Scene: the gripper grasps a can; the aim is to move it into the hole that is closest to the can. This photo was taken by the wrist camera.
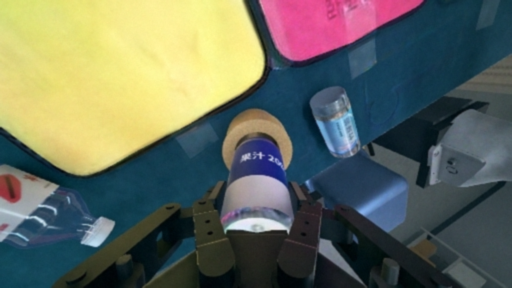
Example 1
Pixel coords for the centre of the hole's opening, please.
(257, 153)
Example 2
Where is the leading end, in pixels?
(257, 154)
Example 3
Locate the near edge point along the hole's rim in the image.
(256, 132)
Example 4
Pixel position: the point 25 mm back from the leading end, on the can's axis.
(257, 168)
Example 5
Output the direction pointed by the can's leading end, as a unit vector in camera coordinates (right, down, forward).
[0.01, -0.53, 0.85]
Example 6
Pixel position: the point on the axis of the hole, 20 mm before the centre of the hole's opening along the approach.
(257, 161)
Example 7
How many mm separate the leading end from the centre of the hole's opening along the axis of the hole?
Unclear from this far: about 0 to 18 mm. A closer look would settle it.
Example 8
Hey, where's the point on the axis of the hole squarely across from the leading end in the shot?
(257, 156)
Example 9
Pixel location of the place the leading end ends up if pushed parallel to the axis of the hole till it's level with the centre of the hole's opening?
(257, 151)
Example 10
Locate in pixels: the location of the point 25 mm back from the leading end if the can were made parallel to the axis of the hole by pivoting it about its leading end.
(257, 164)
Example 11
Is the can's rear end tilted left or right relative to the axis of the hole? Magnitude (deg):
1° left
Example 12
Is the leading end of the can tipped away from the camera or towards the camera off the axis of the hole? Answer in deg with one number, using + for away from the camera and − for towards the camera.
-10
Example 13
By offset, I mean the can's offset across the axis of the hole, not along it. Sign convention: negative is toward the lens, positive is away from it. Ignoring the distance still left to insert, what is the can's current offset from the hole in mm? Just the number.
-2.6
